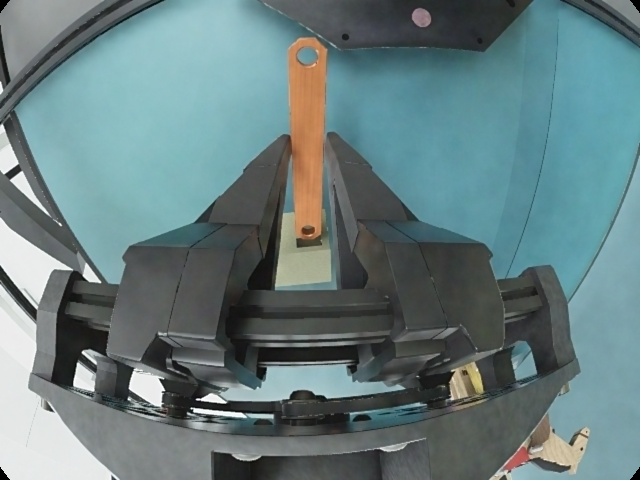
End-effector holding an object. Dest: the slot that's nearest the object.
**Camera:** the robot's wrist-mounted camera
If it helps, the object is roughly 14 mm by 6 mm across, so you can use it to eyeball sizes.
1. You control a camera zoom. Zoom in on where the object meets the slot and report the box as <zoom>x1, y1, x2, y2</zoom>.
<zoom>260, 170, 380, 290</zoom>
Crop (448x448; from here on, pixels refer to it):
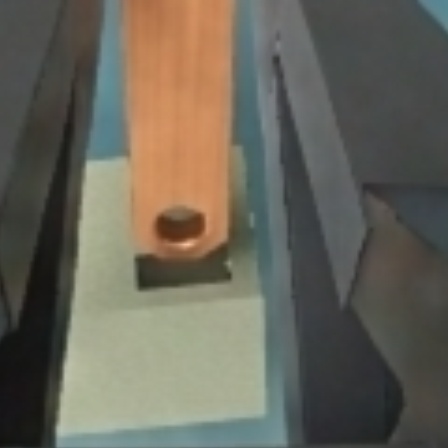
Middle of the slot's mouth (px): (182, 268)
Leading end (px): (180, 245)
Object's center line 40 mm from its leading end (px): (178, 29)
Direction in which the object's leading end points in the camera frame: [-0.02, 0.67, 0.74]
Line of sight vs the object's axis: 43°
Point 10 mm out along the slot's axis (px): (177, 231)
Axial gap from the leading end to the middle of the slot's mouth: 2.4 mm
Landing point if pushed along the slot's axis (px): (181, 254)

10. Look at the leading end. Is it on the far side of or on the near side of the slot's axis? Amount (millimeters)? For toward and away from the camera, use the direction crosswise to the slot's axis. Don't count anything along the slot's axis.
Far side, 2.6 mm

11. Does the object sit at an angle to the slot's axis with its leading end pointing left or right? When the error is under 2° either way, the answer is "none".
Left

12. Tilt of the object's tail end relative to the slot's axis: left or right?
Right

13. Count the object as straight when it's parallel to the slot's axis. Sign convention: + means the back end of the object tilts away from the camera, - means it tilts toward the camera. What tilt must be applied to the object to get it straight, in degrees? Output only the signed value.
-9

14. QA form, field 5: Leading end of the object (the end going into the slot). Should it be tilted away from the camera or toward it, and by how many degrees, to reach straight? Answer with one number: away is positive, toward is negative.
9°
